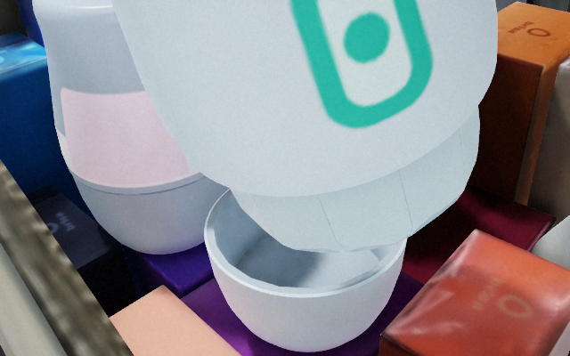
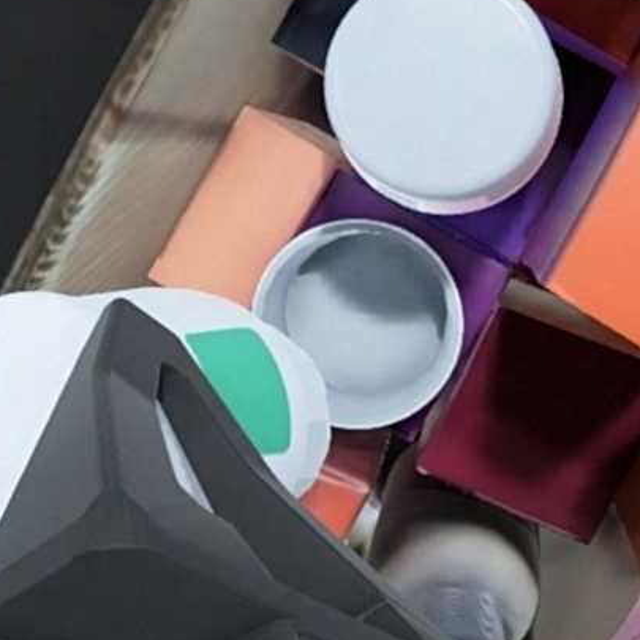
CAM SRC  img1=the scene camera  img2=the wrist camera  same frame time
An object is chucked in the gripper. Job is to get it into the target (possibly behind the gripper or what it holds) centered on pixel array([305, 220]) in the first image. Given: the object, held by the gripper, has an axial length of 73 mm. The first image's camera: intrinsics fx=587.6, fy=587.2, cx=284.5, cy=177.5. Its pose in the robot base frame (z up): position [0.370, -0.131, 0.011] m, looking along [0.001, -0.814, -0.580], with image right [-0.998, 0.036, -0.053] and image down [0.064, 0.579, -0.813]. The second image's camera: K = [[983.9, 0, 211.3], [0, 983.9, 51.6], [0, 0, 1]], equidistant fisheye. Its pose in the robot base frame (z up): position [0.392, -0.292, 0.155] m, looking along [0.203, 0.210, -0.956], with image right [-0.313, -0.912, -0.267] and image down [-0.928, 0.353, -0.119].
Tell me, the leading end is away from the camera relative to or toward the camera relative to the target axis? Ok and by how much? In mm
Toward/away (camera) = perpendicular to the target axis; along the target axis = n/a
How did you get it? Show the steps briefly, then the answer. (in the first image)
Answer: Leading end at [352, 156], target at [305, 220]
Gap along the axis ≈ 36.7 mm
Pushed straight in, it lands at [350, 290]
Its miss has a component of 69.5 px toward the camera
Scale that way ≈ 2.79 px/mm
Offset = 69.5 / 2.79 = 24.9 mm
Answer: Toward, 24.9 mm
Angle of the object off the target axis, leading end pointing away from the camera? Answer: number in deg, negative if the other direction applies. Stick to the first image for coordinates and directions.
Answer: 12
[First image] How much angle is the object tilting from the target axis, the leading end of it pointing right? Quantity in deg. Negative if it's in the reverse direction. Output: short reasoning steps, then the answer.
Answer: Leading end at [352, 156]
30 mm back along its center line: [310, 26]
If it were straight, that would be at [355, 2]
The difference has a component of 45.5 px left
At about 6.31 px/mm, that's 45.5 / 6.31 = 7.2 mm
Its back end leans asin(7.2 / 30) = 14° that way, so its leading end points right
Answer: 14
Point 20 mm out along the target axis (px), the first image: [302, 157]
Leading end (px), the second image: [235, 421]
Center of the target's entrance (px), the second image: [355, 325]
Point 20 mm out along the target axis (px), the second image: [344, 339]
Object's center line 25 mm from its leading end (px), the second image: [174, 425]
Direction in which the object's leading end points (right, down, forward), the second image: [0.50, 0.29, 0.82]
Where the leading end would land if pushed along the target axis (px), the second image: [270, 386]
